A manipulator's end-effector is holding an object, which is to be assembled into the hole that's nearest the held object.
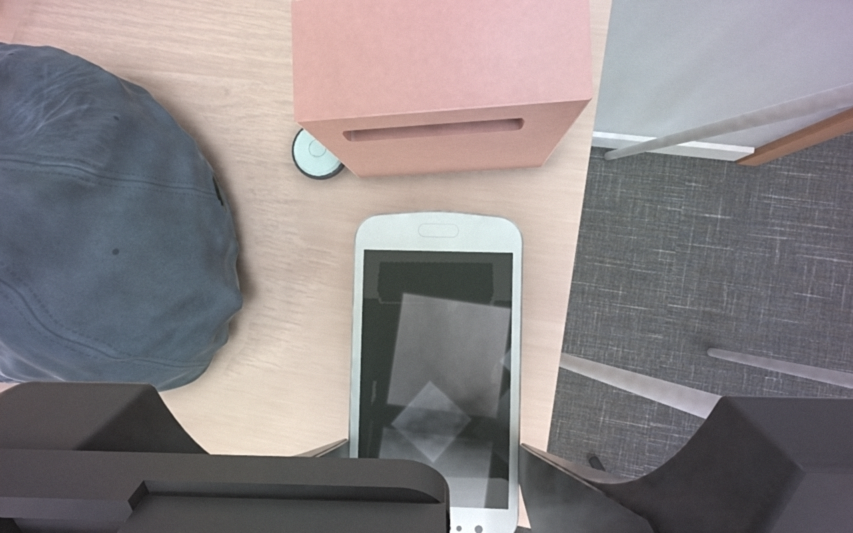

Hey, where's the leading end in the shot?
(439, 210)

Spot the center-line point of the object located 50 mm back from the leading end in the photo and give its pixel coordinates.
(436, 335)

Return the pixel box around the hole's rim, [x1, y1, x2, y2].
[342, 118, 524, 141]

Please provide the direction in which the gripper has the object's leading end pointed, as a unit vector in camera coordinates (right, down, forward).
[0.02, -1.00, 0.03]

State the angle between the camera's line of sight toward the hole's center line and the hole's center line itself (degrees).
69°

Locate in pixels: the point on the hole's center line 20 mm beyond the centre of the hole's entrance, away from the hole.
(433, 181)

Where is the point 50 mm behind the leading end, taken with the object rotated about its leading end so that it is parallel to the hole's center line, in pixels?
(443, 334)

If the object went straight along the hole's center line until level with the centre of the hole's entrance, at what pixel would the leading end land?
(436, 133)

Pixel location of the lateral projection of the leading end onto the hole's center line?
(434, 209)

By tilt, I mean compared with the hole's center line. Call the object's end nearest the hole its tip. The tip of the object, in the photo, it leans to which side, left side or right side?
right

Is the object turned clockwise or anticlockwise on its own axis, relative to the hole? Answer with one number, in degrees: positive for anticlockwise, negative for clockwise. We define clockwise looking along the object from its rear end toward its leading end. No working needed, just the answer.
-4

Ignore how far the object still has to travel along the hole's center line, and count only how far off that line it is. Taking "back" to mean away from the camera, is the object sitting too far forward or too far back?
too far back

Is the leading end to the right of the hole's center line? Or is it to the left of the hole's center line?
right

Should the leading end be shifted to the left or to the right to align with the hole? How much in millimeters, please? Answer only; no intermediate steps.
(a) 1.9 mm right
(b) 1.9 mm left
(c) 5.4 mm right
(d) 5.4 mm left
b
